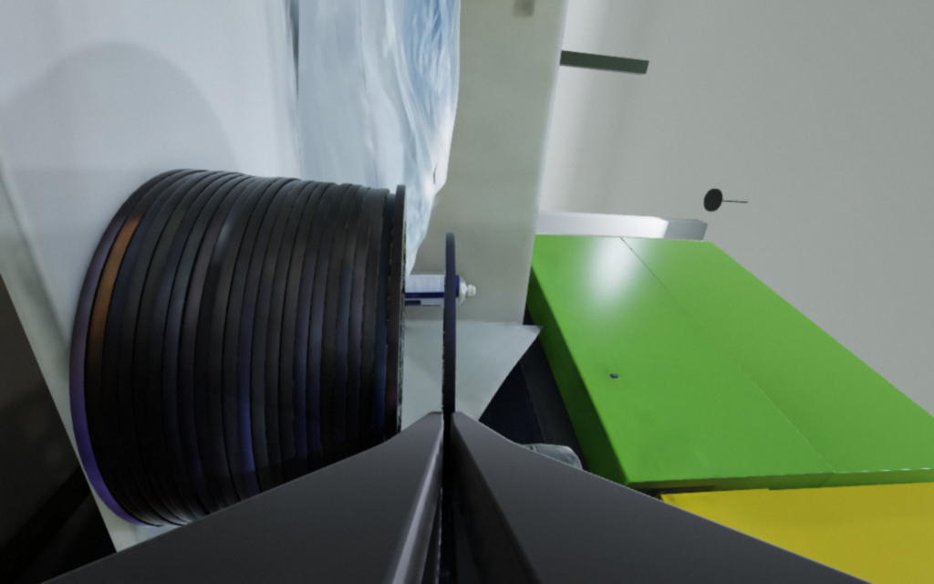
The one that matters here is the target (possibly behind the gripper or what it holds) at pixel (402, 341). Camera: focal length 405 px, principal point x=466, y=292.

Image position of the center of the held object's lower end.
x=442, y=387
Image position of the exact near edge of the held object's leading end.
x=443, y=401
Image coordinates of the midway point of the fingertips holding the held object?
x=445, y=439
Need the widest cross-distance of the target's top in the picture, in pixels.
331 px
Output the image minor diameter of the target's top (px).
5 px
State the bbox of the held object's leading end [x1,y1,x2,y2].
[439, 231, 445, 575]
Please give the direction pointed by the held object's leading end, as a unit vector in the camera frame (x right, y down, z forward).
[-1.00, -0.02, -0.06]
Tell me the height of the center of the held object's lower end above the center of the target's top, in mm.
13.2 mm
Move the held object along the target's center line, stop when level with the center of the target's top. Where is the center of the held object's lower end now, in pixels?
x=401, y=387
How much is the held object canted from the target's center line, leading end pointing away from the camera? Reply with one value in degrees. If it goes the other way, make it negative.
+4.7
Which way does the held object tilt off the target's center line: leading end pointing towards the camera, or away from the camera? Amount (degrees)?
Away, 4.7°
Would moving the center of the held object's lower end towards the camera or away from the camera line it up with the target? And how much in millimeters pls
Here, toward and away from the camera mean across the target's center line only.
Unclear from this view: somewhere between 18.0 mm towards and 7.0 mm away. I'd look again from closer, or from another side.
